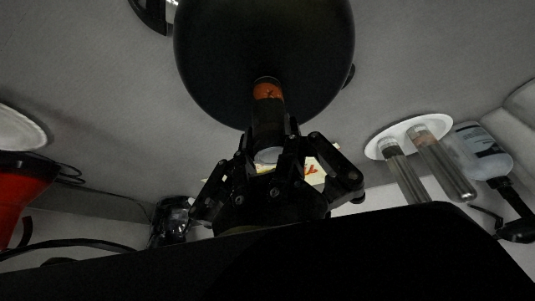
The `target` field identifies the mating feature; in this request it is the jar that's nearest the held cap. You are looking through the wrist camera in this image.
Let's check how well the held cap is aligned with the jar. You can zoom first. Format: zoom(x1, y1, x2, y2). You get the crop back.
zoom(250, 100, 350, 200)
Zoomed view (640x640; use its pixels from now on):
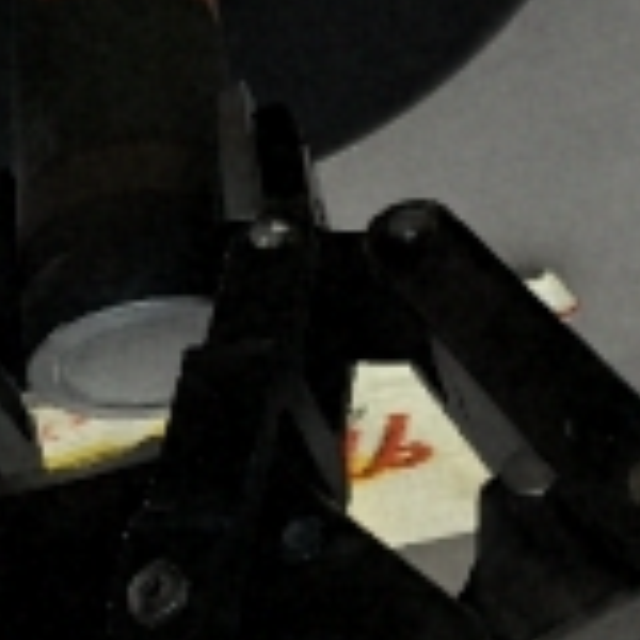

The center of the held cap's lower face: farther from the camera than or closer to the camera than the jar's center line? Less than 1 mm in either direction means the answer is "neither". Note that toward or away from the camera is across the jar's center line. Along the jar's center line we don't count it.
Farther

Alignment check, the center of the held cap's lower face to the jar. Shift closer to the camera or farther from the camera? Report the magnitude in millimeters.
Closer, 2.3 mm

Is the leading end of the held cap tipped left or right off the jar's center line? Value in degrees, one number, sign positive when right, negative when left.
-2.3

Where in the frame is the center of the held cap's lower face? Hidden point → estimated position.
(142, 297)

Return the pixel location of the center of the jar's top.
(139, 269)

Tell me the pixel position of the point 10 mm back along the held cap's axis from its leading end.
(151, 351)

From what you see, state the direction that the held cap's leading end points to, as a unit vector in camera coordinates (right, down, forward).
[-0.12, -0.87, 0.48]

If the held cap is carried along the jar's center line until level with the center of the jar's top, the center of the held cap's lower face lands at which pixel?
(140, 277)

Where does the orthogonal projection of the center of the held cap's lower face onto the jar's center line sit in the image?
(142, 289)
